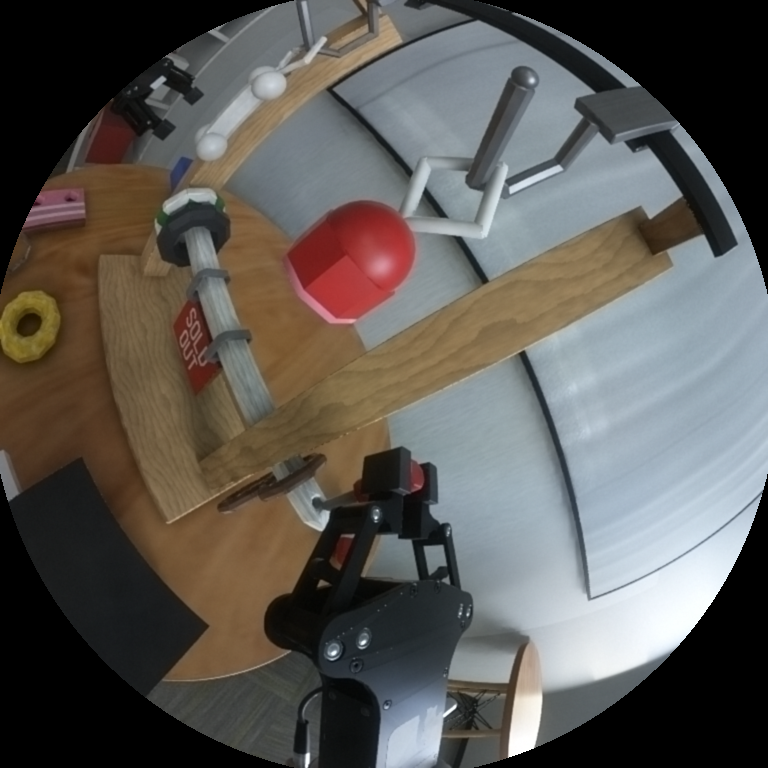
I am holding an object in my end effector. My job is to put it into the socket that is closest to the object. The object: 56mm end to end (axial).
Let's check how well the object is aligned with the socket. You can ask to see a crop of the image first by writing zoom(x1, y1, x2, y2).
zoom(280, 450, 380, 550)
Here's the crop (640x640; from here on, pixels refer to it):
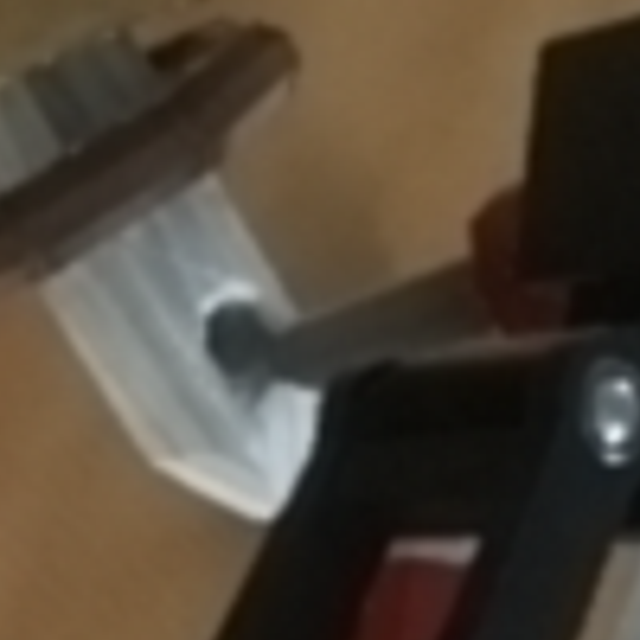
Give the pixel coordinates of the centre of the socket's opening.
(246,336)
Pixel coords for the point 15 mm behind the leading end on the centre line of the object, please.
(408,322)
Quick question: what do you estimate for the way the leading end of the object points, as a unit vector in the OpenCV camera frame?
[-0.79, 0.49, 0.38]
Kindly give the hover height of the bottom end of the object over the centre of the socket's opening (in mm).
4.6
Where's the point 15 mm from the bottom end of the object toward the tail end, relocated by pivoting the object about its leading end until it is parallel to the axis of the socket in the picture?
(410,338)
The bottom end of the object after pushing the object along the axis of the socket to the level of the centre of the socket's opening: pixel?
(238,376)
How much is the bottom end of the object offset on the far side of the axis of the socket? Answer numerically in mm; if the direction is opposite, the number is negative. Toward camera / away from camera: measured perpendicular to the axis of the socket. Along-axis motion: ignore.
-2.0
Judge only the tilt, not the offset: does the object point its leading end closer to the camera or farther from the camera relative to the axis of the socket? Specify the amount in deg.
1° closer
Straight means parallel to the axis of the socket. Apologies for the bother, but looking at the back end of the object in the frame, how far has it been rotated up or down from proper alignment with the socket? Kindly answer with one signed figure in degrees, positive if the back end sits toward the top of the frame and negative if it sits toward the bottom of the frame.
+5°
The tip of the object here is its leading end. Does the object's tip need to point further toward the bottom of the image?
No
